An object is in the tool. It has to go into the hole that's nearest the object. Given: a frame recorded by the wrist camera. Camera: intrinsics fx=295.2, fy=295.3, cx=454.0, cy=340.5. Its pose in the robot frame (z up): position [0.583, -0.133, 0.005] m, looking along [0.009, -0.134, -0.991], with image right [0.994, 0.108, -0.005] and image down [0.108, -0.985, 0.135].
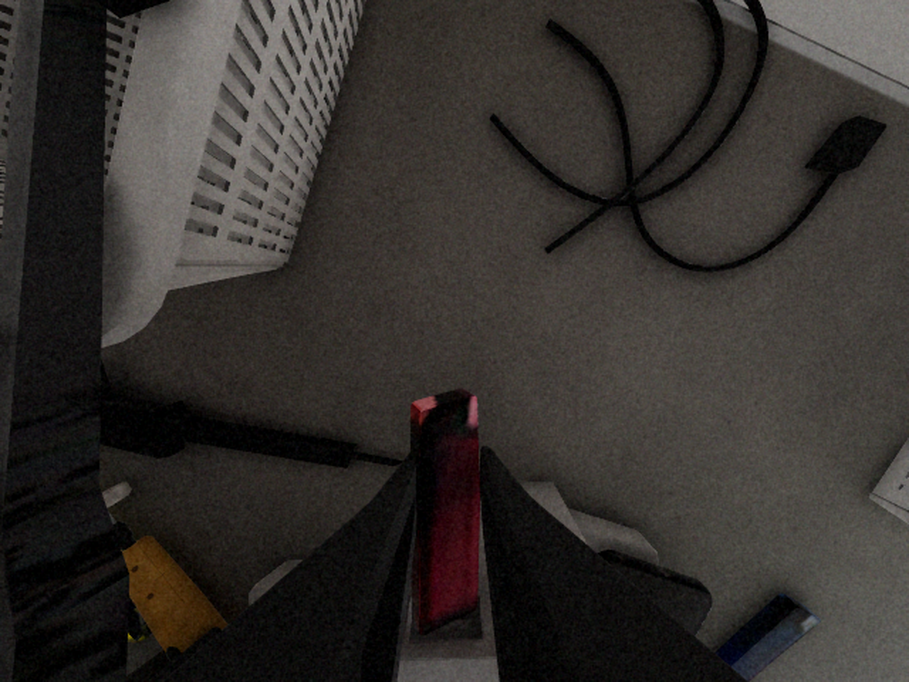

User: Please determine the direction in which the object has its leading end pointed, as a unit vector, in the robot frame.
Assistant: [0.12, -0.99, 0.00]
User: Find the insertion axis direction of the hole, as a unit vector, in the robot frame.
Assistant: [0.12, -0.99, 0.00]
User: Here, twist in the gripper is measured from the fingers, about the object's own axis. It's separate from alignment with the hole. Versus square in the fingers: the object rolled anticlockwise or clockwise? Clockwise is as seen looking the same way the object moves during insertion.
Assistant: anticlockwise
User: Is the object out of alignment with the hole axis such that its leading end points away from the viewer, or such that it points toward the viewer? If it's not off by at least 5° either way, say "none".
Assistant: none
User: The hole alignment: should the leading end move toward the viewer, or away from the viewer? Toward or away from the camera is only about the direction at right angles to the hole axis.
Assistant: away
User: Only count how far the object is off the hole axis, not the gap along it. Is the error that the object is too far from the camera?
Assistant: No
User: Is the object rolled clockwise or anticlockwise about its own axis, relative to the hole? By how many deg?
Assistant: 25° anticlockwise
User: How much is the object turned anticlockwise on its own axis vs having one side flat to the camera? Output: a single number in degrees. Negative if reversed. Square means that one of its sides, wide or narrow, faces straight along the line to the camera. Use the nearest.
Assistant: +22
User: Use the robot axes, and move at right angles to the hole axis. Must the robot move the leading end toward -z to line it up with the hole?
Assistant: yes
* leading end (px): [444, 611]
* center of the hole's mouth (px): [445, 616]
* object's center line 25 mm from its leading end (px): [443, 550]
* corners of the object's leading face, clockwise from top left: [411, 612], [465, 587], [477, 610], [419, 639]
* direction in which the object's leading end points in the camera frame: [0.01, 0.99, 0.14]
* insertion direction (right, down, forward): [0.02, 0.99, 0.13]
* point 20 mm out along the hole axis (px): [444, 569]
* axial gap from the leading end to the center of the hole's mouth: 4.6 mm
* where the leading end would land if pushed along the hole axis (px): [444, 622]
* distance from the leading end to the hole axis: 2.0 mm
